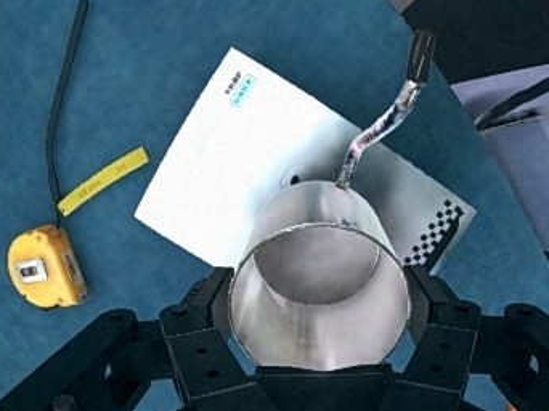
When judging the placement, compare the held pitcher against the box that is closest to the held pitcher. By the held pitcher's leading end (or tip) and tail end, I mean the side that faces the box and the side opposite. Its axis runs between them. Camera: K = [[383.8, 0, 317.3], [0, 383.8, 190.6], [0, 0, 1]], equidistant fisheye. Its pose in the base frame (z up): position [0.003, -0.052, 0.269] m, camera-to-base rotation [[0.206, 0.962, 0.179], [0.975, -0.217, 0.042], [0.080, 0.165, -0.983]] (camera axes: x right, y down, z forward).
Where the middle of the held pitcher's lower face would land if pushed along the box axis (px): (313, 232)

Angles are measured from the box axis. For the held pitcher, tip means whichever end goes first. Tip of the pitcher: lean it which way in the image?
Left

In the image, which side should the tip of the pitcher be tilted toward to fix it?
Left

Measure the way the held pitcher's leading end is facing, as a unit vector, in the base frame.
[0.03, 0.06, -1.00]
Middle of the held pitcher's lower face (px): (317, 245)

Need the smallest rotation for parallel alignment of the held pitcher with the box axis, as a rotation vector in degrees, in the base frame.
[-4, 2, 0]
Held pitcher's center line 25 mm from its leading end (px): (317, 261)

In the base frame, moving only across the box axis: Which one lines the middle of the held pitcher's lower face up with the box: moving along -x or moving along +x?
-x

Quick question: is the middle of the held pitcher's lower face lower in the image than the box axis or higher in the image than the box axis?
Lower

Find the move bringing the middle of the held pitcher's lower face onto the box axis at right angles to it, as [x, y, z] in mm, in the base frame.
[-10.9, -0.1, 0.0]
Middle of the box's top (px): (309, 215)
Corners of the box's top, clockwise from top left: (230, 45), (478, 211), (376, 353), (132, 216)
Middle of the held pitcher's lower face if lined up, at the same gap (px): (312, 226)

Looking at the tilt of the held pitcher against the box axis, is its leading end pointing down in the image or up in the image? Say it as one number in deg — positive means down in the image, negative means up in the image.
0.8
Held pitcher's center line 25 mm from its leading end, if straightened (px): (321, 261)
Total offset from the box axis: 0.0109 m
